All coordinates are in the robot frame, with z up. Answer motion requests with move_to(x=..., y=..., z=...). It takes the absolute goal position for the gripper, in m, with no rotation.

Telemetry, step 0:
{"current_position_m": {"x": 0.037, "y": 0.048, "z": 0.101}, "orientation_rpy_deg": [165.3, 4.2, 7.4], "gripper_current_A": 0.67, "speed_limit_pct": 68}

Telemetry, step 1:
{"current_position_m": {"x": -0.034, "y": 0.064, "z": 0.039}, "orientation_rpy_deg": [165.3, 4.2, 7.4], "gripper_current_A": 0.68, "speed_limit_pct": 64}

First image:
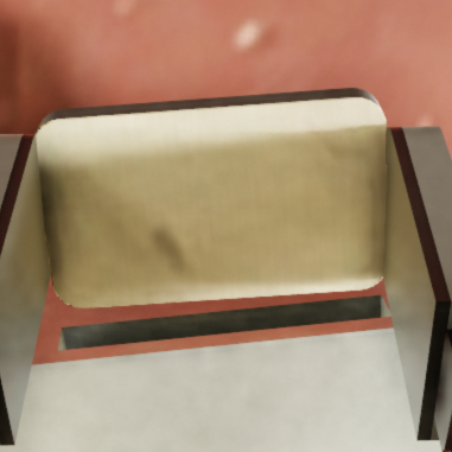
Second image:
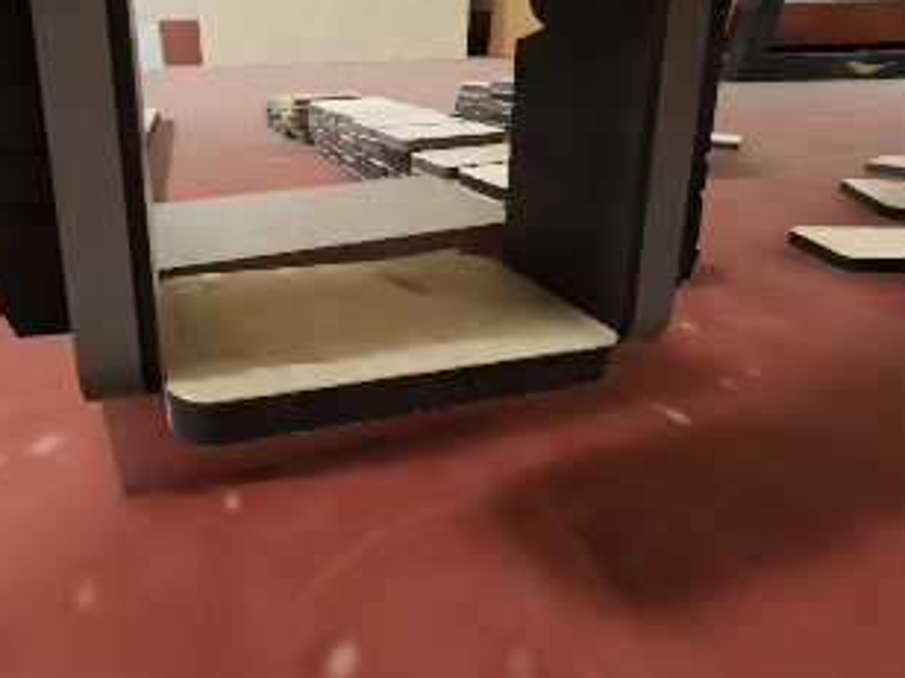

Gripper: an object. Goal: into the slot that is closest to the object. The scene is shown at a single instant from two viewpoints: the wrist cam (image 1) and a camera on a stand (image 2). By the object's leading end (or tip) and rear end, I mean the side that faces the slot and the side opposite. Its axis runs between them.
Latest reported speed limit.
64%
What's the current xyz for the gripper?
{"x": -0.034, "y": 0.064, "z": 0.039}
